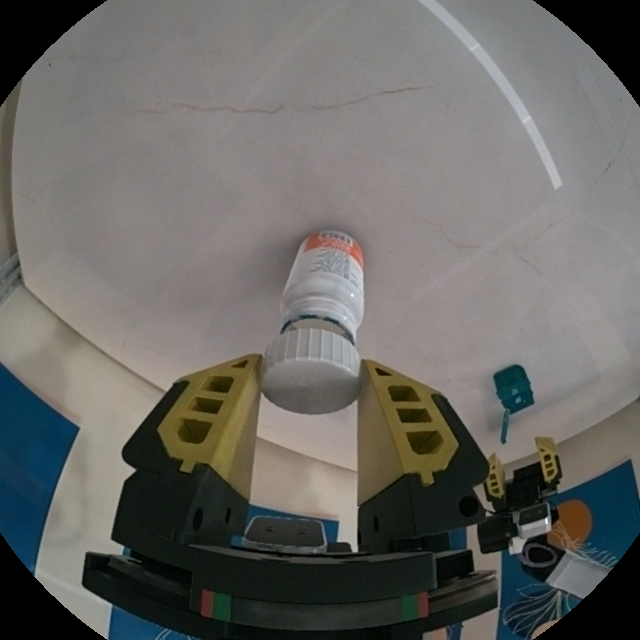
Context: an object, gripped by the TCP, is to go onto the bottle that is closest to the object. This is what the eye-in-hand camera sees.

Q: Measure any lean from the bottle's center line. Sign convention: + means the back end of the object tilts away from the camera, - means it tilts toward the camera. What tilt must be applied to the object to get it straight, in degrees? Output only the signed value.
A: +4

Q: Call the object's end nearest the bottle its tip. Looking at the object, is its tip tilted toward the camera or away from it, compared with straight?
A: away

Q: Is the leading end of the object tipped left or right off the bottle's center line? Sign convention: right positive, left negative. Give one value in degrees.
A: -5

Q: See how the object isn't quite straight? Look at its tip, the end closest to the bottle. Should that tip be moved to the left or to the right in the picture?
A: Right
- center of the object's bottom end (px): (311, 362)
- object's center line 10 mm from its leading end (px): (310, 381)
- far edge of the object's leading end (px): (307, 389)
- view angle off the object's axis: 51°
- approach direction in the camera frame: [0.11, -0.70, 0.71]
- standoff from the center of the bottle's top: 11.7 mm
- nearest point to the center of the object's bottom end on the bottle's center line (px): (312, 363)
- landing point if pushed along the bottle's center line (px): (314, 342)
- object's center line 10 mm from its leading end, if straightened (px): (308, 382)
